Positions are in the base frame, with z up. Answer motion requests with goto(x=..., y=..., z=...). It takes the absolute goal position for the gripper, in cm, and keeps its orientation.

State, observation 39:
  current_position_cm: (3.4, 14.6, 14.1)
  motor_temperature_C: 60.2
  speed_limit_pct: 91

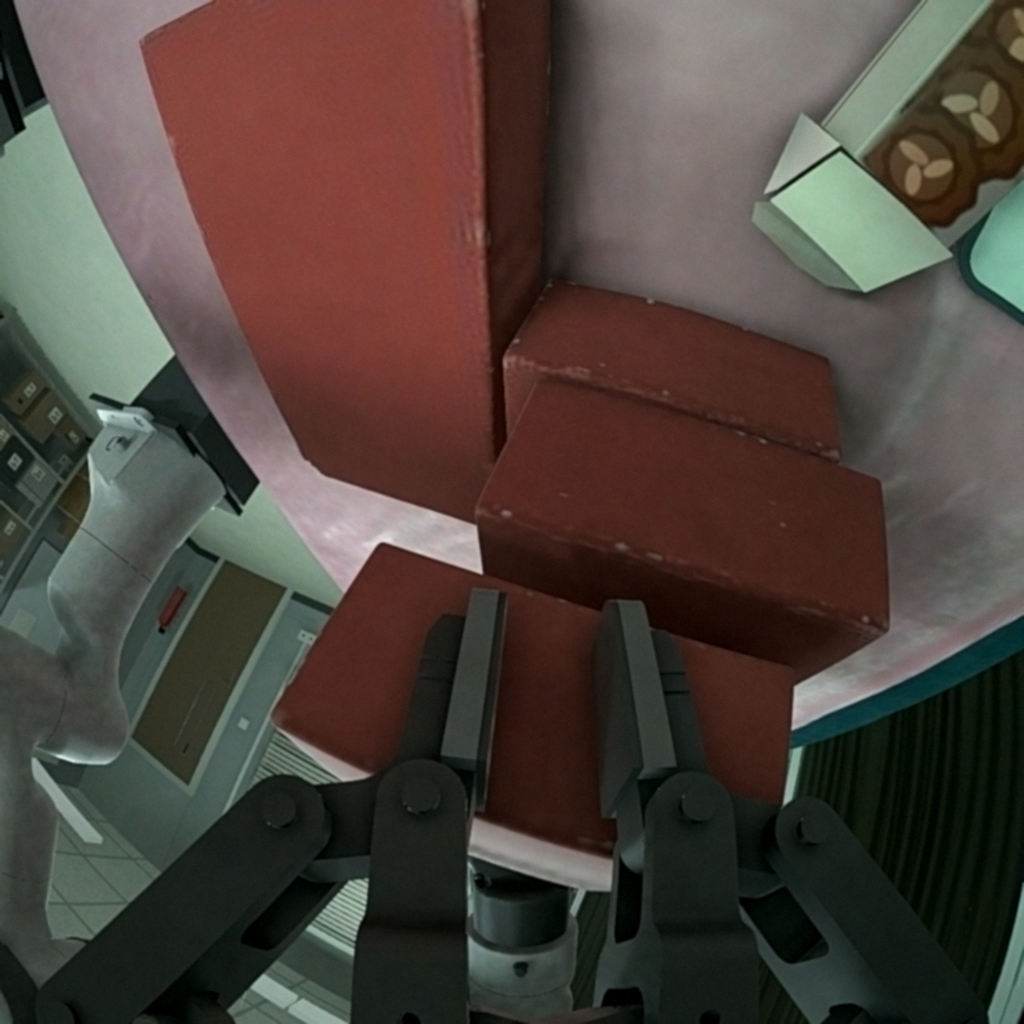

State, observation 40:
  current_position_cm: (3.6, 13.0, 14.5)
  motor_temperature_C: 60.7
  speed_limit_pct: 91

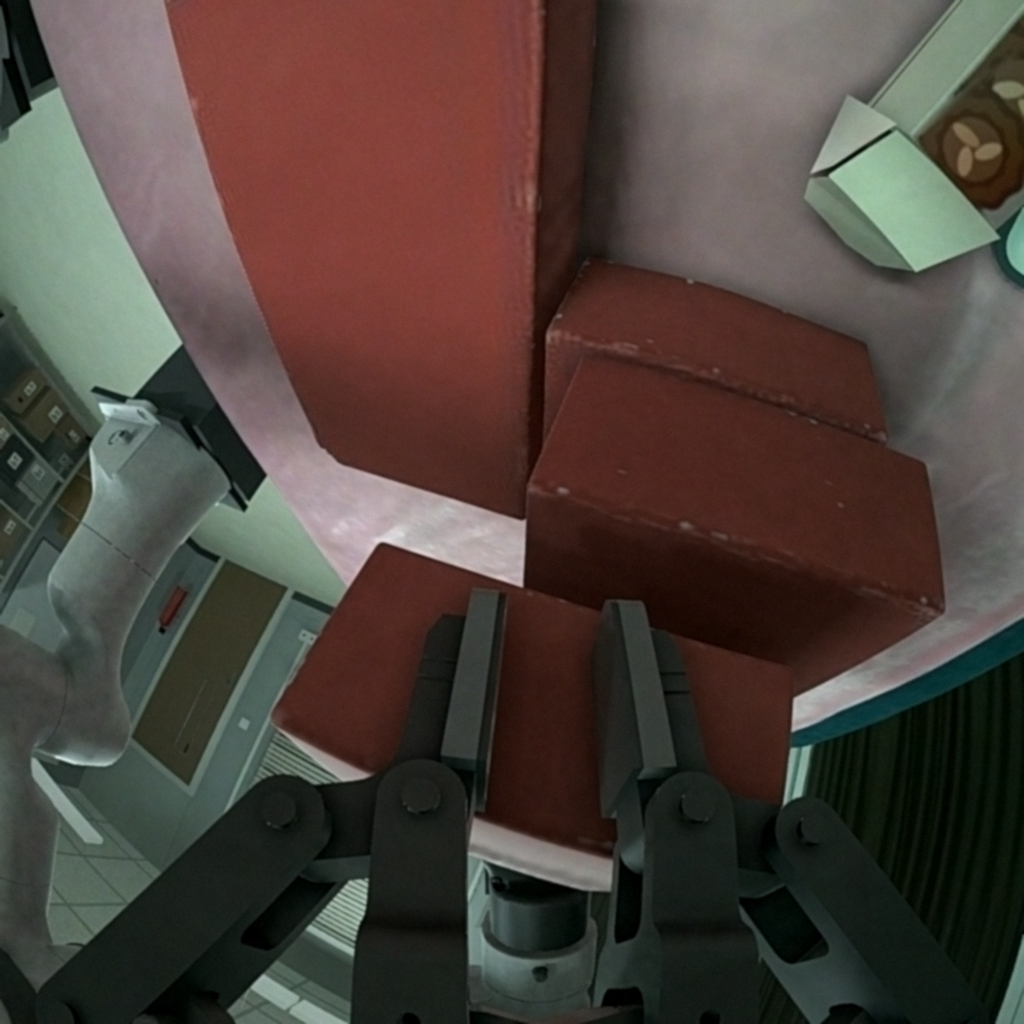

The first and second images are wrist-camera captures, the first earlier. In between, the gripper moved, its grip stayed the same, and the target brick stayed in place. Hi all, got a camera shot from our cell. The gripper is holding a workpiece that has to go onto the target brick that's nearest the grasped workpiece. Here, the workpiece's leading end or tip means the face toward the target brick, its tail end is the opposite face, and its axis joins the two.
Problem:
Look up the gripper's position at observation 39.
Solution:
(3.4, 14.6, 14.1)
